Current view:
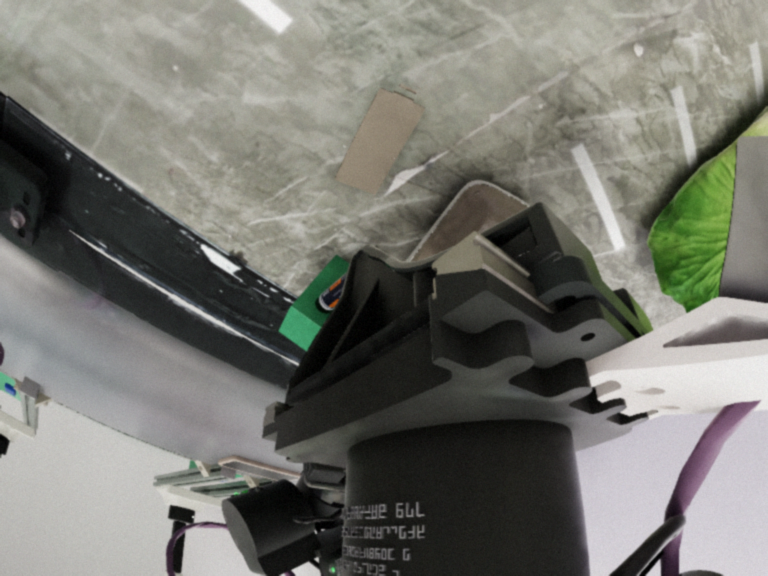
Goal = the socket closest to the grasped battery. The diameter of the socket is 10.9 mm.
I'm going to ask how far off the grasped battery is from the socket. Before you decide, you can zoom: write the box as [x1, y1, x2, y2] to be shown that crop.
[260, 240, 360, 340]
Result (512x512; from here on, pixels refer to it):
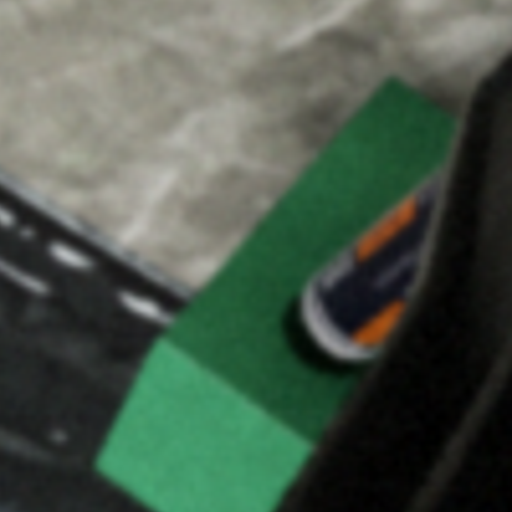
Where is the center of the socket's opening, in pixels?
x=330, y=333
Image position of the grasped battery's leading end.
x=342, y=316
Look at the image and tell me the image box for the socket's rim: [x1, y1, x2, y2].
[281, 290, 379, 377]
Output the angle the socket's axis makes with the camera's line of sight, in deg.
41°
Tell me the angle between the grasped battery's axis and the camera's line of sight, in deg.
40°
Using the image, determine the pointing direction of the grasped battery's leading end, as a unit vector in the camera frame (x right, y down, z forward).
[-0.61, 0.43, 0.66]
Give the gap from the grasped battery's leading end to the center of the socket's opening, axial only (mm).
2.6 mm
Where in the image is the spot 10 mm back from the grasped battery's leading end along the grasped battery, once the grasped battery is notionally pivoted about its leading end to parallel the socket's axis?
x=378, y=259
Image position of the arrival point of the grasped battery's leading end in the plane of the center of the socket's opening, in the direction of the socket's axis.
x=333, y=330
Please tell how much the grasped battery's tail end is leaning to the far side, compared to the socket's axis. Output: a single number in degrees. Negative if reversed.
-3
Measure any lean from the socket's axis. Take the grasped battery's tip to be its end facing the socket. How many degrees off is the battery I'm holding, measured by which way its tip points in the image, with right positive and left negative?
-12°
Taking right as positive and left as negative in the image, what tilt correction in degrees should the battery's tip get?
12°
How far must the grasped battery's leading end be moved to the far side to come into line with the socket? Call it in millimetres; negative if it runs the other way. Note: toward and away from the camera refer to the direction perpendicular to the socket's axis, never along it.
-0.5
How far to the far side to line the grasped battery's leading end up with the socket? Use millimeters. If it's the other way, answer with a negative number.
-0.5
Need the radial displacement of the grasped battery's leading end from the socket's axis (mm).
0.6 mm
